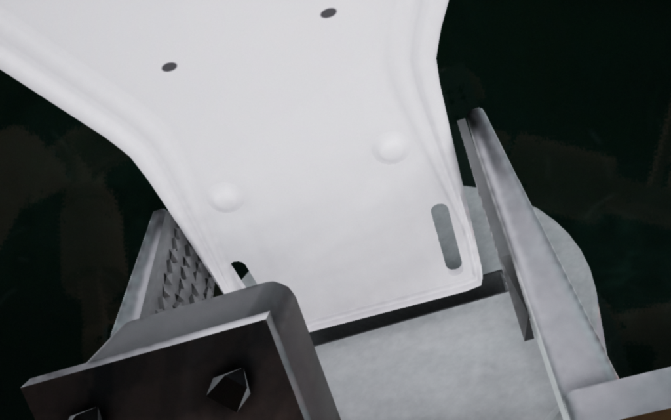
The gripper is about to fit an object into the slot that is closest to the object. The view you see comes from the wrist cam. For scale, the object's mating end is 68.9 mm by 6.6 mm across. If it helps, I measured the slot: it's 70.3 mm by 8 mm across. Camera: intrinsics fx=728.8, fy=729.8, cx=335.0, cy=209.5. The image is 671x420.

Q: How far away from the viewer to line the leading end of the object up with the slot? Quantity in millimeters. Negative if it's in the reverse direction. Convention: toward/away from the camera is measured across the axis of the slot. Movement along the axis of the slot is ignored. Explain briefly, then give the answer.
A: Leading end at [368, 309], slot at [384, 314]
Gap along the axis ≈ 5.8 mm
Pushed straight in, it lands at [374, 323]
Its miss has a component of 3.7 px toward the viewer
Scale that way ≈ 2.53 px/mm
Offset = 3.7 / 2.53 = 1.5 mm
So: 1.5

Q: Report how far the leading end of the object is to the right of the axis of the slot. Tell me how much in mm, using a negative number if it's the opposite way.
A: -3.7

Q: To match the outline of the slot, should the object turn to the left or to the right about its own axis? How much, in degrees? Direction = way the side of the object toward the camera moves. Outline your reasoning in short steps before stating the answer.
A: Across its leading end, its midline runs from [261, 337] to [480, 280]
Matched to the slot, that would run from [261, 340] to [480, 278]
So it's rolled about 1° to the left
So: Right, 1°

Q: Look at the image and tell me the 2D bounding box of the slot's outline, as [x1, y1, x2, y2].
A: [270, 270, 508, 357]

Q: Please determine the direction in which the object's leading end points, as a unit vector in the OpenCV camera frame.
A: [0.32, 0.74, 0.59]

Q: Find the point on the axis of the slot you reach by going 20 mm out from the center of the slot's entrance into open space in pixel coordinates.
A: [363, 266]

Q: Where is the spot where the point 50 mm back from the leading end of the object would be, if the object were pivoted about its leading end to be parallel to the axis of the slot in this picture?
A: [305, 172]
